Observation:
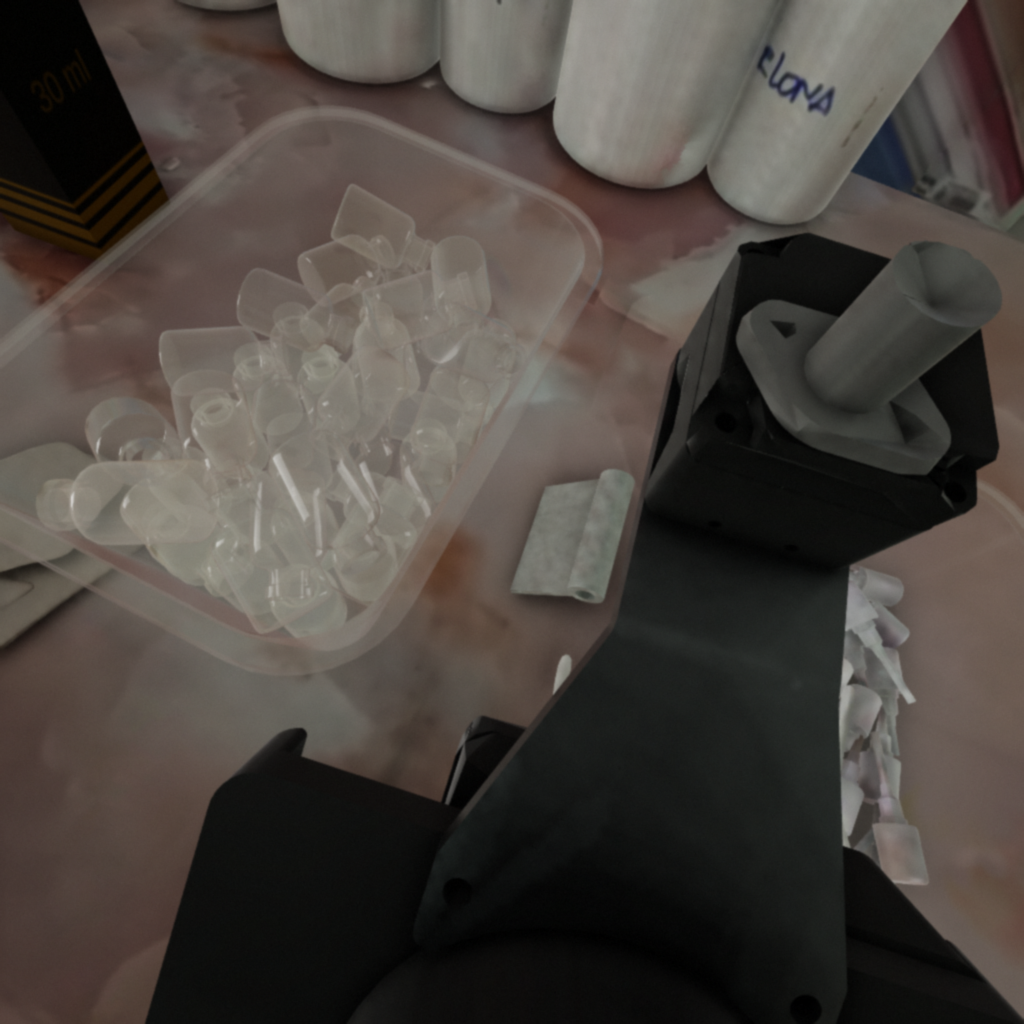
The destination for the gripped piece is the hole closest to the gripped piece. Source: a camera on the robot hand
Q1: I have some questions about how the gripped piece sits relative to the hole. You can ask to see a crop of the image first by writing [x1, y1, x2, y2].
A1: [490, 570, 630, 710]
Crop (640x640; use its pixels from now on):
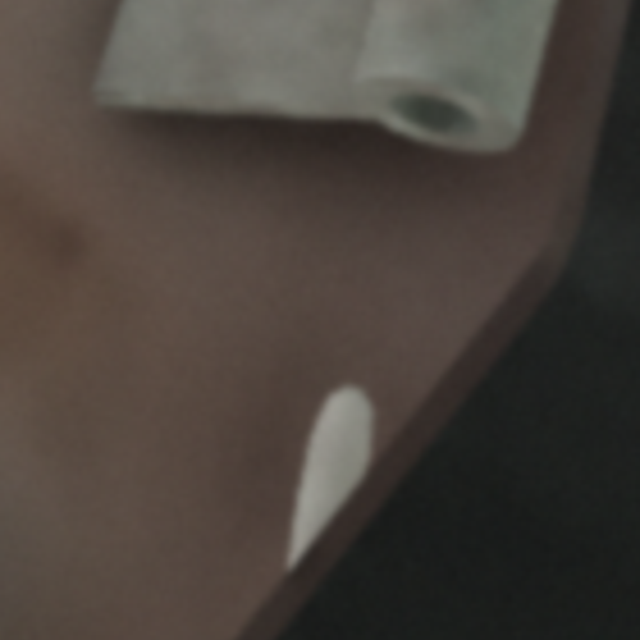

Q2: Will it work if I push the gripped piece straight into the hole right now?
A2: Yes. It's lined up and straight, so slide it straight in.
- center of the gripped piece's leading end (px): (354, 389)
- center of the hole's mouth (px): (435, 114)
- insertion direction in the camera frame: [0.31, -0.84, 0.44]
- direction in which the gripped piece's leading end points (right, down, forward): [0.28, -0.86, 0.42]
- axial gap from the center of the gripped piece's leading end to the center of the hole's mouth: 2.14 cm
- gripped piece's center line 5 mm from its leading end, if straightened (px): (334, 458)
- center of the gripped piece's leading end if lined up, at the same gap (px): (358, 391)
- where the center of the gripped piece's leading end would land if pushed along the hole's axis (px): (431, 113)
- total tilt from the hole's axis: 2°
